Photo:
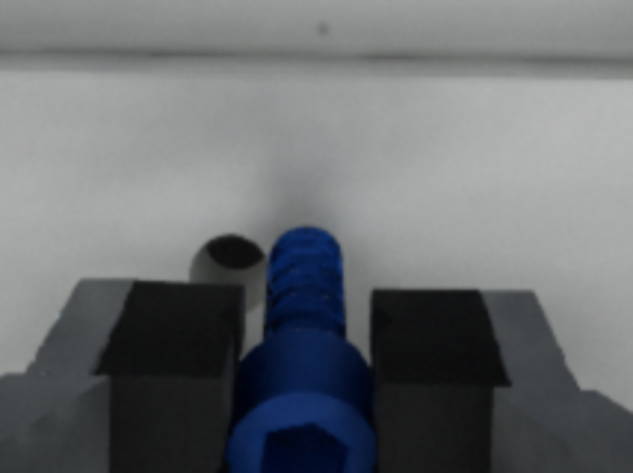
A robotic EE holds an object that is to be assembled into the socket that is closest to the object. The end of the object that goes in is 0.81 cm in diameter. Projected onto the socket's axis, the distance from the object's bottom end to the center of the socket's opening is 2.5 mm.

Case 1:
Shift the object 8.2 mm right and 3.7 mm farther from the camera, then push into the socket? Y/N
No. That move goes the wrong way. Swing the object's rear end 13 deg closer to the camera, pivoting on its leading end. Shift the object 8.2 mm left and 3.7 mm farther from the camera. Then slide it straight in.
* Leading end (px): (305, 256)
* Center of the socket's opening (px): (229, 276)
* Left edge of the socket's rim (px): (189, 272)
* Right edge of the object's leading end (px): (342, 259)
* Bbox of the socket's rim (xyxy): [190, 235, 269, 316]
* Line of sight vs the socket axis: 21 deg
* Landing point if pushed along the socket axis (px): (305, 248)
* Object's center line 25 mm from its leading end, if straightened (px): (307, 365)
